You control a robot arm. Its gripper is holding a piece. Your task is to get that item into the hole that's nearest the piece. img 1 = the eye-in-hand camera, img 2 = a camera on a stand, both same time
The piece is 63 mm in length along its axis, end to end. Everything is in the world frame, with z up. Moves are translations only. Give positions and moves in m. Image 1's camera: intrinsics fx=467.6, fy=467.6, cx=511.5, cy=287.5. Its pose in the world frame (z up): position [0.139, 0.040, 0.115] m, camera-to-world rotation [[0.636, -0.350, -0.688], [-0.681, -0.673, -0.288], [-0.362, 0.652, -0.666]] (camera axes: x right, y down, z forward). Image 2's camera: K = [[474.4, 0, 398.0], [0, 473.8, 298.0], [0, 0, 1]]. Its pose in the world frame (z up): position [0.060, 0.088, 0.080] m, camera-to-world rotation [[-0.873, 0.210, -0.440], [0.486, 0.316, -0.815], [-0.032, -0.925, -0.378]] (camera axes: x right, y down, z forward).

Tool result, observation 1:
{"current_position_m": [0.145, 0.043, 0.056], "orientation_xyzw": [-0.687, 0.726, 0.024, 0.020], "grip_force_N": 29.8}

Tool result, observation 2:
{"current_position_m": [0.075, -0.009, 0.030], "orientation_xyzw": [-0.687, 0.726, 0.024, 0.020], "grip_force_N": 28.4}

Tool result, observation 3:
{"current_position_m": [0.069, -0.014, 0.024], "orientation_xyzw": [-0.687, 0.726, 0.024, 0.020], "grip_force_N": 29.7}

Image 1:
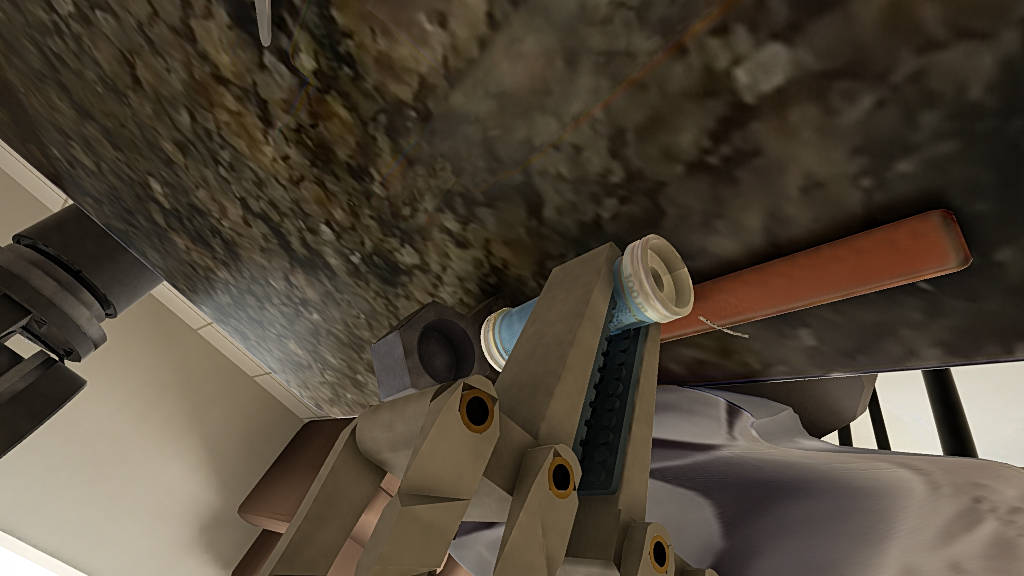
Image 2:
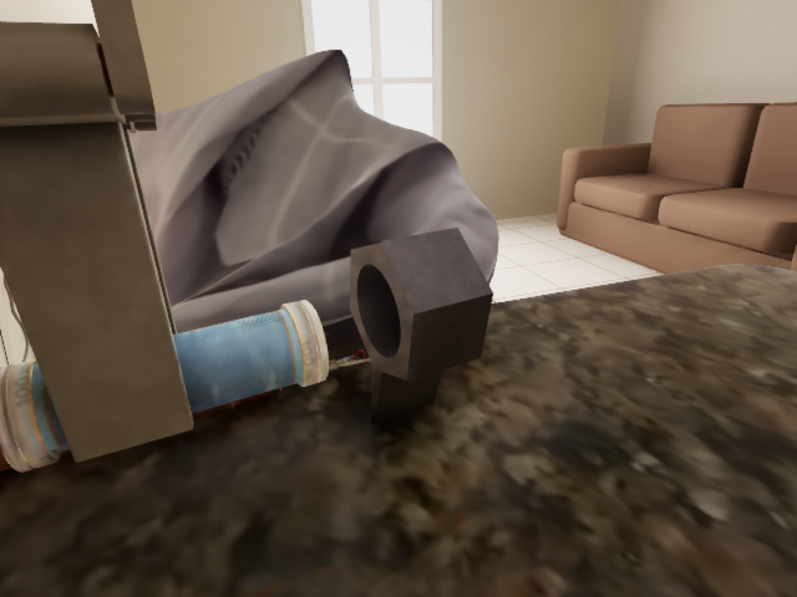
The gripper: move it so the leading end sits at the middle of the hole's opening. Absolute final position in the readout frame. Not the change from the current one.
[0.057, -0.003, 0.033]
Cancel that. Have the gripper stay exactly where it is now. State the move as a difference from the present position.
[0.000, 0.000, 0.000]
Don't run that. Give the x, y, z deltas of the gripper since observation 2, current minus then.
[-0.006, -0.005, -0.006]
